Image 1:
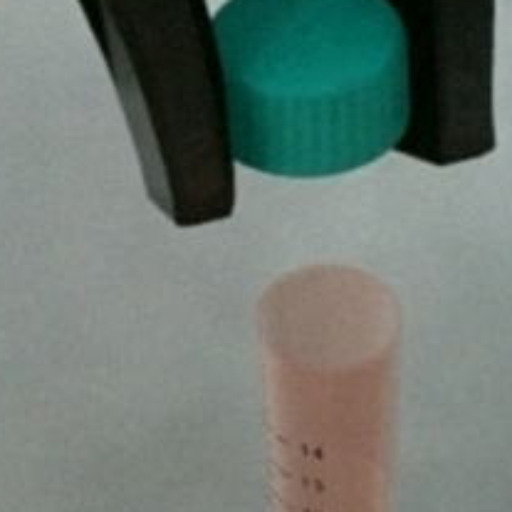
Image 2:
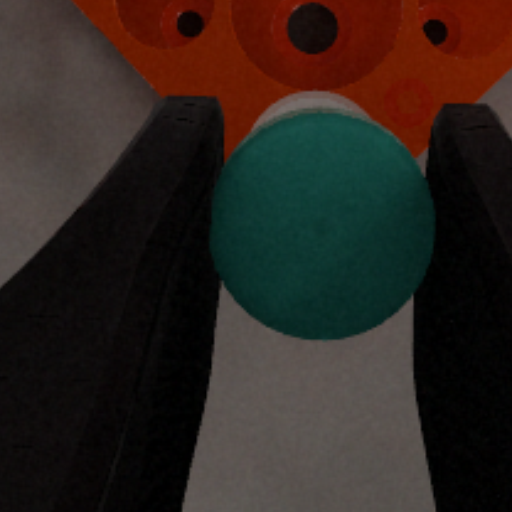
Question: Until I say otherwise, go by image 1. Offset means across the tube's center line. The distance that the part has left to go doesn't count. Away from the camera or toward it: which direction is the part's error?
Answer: Away from the camera.
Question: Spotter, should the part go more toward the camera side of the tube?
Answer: Yes
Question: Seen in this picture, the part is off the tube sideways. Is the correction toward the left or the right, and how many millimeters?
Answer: Toward the right, 1.8 mm
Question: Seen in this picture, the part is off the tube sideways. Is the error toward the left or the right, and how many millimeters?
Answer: Toward the left, 1.8 mm
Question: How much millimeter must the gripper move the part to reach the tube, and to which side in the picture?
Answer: 1.8 mm to the right
